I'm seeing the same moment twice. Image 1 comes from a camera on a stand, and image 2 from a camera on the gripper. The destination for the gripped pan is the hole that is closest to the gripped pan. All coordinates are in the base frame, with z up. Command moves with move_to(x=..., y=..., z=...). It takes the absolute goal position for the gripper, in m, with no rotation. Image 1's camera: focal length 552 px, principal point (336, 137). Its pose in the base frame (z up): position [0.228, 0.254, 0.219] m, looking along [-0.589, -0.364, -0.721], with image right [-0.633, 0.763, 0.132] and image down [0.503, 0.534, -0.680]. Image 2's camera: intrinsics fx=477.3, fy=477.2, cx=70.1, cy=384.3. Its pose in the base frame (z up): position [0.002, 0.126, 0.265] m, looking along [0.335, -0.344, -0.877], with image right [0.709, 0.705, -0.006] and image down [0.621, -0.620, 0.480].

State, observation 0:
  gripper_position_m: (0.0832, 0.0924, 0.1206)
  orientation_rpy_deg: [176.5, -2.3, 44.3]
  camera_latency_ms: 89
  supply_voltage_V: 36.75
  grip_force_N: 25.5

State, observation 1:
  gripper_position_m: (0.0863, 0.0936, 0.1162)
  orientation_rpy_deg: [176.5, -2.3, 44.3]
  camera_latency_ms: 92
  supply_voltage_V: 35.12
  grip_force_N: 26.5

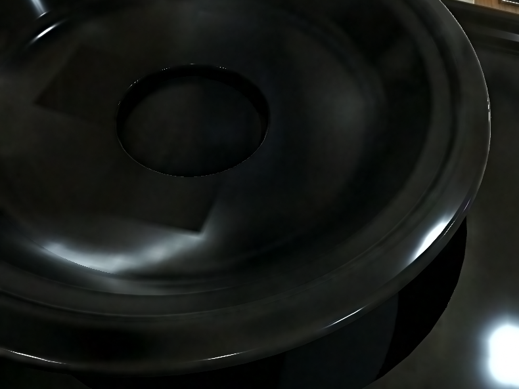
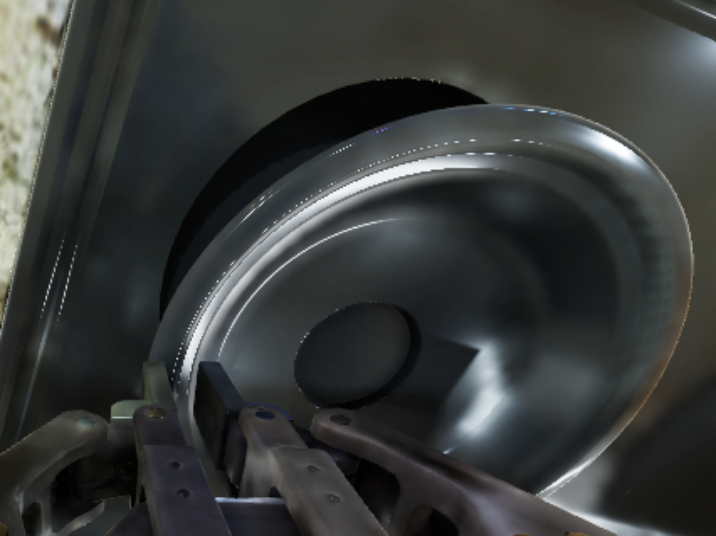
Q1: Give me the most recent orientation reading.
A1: [176.5, -2.3, 44.3]
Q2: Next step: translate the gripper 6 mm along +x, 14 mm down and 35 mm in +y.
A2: move_to(x=0.0923, y=0.1286, z=0.1022)
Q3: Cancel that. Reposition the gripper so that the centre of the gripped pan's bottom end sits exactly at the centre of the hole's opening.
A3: move_to(x=0.0764, y=0.1089, z=0.0901)
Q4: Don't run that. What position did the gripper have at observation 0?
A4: (0.0832, 0.0924, 0.1206)
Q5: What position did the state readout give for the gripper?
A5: (0.0863, 0.0936, 0.1162)
